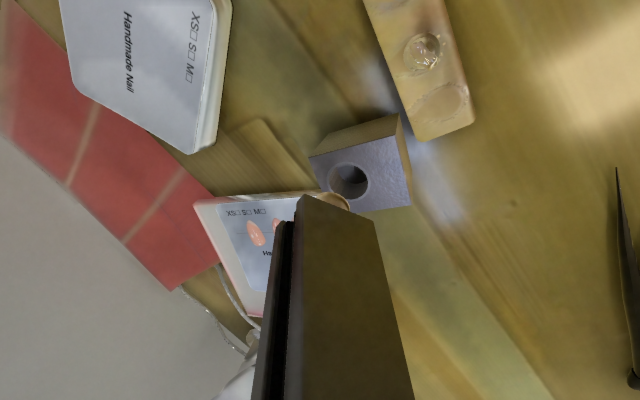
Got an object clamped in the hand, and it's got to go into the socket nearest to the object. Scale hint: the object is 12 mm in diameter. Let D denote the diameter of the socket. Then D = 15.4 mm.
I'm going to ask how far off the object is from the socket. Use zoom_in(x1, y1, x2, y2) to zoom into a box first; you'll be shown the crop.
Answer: zoom_in(280, 110, 410, 240)
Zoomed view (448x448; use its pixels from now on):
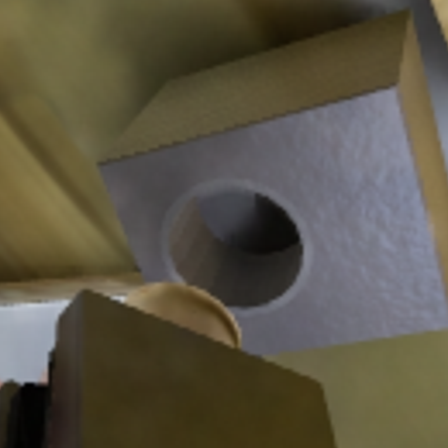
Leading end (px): (177, 335)
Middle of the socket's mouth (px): (234, 249)
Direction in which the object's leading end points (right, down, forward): [0.28, -0.59, 0.76]
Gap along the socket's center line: 21.9 mm
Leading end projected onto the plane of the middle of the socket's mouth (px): (226, 230)

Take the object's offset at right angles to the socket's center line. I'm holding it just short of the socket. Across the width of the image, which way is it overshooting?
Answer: To the left.

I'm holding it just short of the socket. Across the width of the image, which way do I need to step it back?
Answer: To the right.

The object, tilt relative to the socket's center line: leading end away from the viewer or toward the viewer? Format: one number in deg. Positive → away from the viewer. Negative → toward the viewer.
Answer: -4.9

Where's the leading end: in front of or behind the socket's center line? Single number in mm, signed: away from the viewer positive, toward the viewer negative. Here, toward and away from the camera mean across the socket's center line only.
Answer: -1.9
